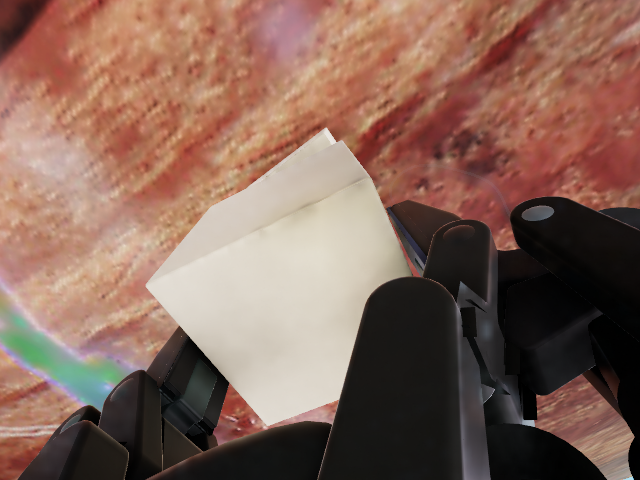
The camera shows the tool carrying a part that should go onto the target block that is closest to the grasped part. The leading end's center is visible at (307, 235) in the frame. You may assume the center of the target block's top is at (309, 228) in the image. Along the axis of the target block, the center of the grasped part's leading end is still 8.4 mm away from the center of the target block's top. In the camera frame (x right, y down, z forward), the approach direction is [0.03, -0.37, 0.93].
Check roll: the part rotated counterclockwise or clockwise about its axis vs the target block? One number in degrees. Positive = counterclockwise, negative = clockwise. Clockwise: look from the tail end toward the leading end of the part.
-10
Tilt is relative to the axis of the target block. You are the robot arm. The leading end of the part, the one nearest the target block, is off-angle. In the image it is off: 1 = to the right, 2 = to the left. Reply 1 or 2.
2
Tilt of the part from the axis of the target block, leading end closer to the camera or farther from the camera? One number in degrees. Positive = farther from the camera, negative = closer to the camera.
-3
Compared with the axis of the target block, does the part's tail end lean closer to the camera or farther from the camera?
farther
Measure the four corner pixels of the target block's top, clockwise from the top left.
(216, 213), (324, 131), (400, 243), (298, 307)
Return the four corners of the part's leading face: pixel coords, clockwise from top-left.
(210, 206), (342, 139), (396, 260), (280, 310)
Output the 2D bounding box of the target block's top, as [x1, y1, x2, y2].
[216, 131, 400, 307]
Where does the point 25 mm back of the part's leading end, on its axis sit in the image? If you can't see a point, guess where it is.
(307, 263)
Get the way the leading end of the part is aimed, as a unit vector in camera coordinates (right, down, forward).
[-0.03, -0.42, 0.91]
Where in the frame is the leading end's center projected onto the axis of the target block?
(308, 235)
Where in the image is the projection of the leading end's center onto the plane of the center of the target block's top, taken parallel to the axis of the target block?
(309, 228)
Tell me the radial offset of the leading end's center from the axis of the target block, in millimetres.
0.3
